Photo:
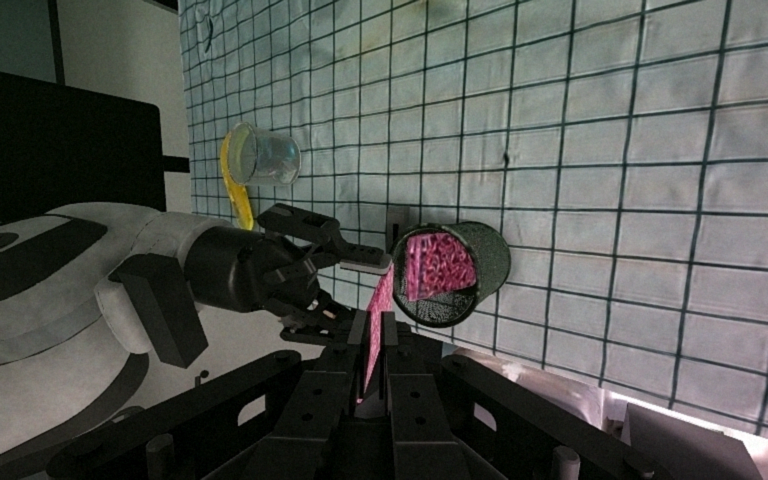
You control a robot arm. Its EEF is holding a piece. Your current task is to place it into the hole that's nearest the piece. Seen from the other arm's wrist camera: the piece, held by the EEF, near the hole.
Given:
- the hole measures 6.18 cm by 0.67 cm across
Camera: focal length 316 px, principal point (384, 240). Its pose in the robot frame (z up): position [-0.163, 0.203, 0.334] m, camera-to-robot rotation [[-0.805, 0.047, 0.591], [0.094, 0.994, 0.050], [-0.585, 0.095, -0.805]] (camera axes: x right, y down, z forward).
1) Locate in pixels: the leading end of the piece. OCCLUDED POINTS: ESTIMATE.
(390, 288)
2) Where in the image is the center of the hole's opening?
(394, 251)
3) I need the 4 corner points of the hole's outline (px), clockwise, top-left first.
(392, 223), (398, 223), (397, 277), (391, 277)
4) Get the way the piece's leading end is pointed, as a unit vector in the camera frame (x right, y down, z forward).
[0.25, -0.47, 0.84]
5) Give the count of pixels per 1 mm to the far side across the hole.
0.9
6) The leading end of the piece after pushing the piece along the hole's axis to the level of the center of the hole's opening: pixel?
(392, 261)
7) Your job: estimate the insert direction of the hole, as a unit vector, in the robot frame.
[0.52, -0.20, -0.83]
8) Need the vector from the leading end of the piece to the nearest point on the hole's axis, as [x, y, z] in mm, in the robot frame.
[-4.9, -11.1, -0.4]
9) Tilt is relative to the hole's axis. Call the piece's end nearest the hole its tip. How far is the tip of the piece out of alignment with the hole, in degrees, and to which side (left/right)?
11 degrees, right
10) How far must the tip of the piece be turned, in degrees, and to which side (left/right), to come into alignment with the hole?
11 degrees, left
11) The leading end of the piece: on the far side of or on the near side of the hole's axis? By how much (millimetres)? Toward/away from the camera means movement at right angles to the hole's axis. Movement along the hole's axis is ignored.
Far side, 11.9 mm
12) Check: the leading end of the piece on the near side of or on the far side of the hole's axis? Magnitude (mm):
Far side, 11.9 mm
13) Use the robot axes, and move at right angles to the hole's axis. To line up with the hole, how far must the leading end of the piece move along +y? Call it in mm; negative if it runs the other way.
-11.1
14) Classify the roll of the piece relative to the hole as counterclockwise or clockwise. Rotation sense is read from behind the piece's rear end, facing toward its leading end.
Clockwise
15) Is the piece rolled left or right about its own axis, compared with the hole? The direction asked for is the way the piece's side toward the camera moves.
Right
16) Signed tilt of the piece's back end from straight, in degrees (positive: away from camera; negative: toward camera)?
+15°
